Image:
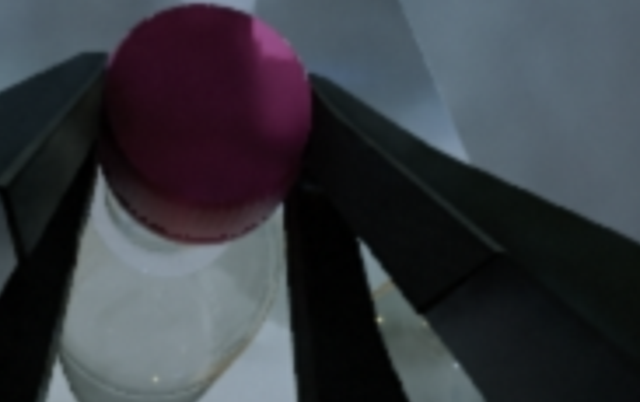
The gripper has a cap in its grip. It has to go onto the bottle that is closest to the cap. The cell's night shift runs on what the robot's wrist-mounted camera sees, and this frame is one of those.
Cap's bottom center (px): [196, 137]
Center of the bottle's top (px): [169, 169]
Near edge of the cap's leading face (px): [174, 244]
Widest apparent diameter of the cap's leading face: 205 px
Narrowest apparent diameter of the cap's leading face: 193 px
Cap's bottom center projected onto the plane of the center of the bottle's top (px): [181, 197]
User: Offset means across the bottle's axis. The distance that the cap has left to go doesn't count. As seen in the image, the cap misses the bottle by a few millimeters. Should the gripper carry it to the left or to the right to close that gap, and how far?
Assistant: To the left, 3 mm
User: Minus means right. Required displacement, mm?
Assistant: 3 mm
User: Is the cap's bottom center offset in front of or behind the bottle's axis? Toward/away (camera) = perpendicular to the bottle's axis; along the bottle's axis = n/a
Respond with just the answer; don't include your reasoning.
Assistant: In front
